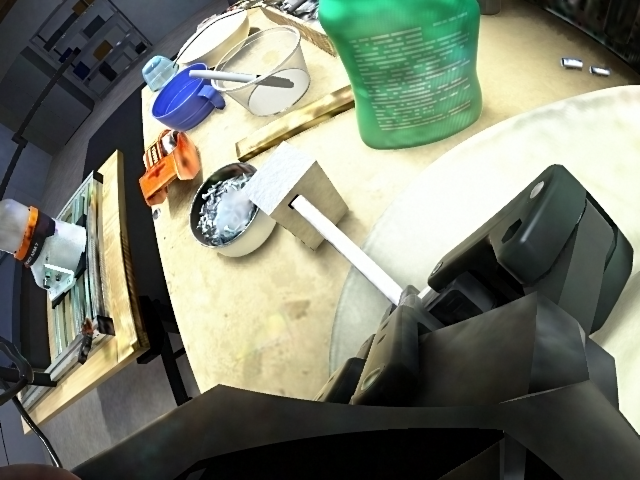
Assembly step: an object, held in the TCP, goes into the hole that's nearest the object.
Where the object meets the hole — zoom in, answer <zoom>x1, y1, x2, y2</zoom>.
<zoom>260, 140, 360, 240</zoom>
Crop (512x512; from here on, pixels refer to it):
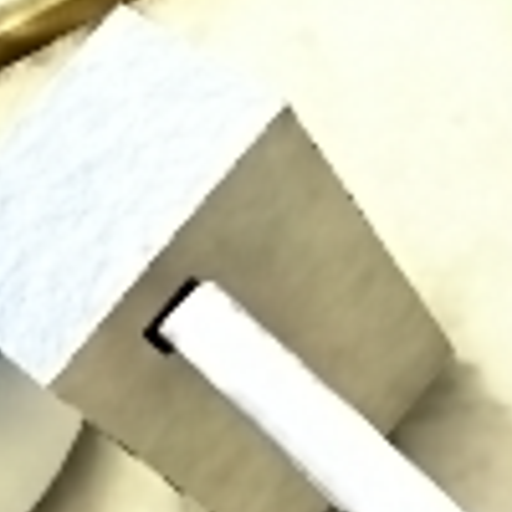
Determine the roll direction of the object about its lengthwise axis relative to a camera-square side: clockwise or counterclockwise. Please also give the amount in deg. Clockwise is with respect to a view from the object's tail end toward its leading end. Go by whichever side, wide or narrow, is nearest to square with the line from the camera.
Hard to tell from this view: probably between 8° clockwise and 21° counterclockwise. I'd look again from closer, or from another side.
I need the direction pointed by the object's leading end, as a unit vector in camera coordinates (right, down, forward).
[-0.63, -0.62, 0.47]
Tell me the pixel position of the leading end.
(191, 313)
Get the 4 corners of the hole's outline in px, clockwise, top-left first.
(191, 273), (215, 299), (166, 358), (141, 334)
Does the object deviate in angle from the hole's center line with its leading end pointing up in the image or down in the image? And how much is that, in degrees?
6° up
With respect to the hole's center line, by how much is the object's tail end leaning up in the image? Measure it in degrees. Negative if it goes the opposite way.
-6
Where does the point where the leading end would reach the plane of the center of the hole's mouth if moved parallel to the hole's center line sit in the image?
(154, 286)
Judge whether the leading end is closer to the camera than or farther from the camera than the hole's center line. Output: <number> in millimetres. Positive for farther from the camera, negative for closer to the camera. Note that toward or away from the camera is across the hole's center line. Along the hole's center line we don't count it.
-8
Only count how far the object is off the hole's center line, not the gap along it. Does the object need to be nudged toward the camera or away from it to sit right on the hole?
Away from it
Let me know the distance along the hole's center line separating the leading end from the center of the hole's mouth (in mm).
7
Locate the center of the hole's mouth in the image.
(178, 316)
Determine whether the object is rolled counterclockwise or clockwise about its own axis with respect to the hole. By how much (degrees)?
Hard to tell from this view: probably between 9° clockwise and 20° counterclockwise. A closer look or another angle would help.
